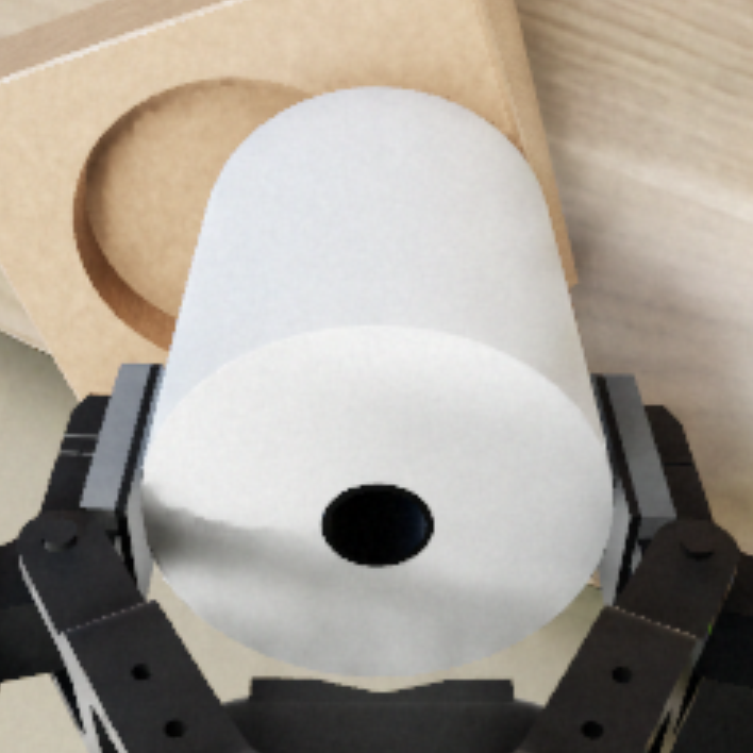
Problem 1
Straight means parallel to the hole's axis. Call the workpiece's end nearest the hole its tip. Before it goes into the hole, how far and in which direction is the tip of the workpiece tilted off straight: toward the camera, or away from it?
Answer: 3° away from the camera
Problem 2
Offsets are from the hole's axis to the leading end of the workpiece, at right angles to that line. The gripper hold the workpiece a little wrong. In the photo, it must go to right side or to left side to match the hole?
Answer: Left side
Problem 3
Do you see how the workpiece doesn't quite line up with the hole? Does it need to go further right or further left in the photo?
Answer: It needs to go further left.
